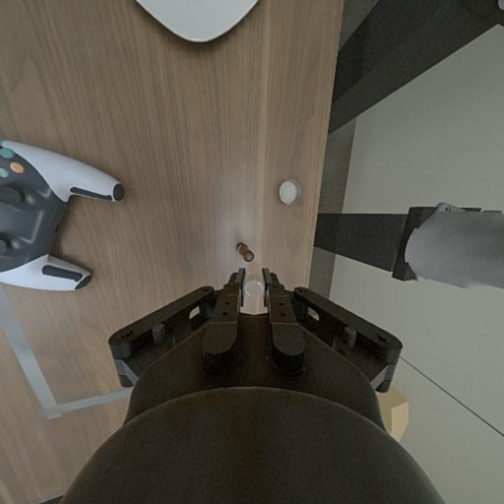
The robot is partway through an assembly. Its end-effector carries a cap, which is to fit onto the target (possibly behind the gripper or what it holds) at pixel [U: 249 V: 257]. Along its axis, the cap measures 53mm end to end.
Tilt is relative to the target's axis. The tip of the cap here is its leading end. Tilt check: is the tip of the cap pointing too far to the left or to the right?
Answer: right
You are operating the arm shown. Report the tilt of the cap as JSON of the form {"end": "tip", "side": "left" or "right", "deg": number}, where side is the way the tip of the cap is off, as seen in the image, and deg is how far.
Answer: {"end": "tip", "side": "right", "deg": 15}
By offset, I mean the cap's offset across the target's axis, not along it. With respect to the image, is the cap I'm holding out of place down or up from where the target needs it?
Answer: down
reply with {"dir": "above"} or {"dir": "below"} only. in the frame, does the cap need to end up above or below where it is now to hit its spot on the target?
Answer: {"dir": "above"}
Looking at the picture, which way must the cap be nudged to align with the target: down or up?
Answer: Up
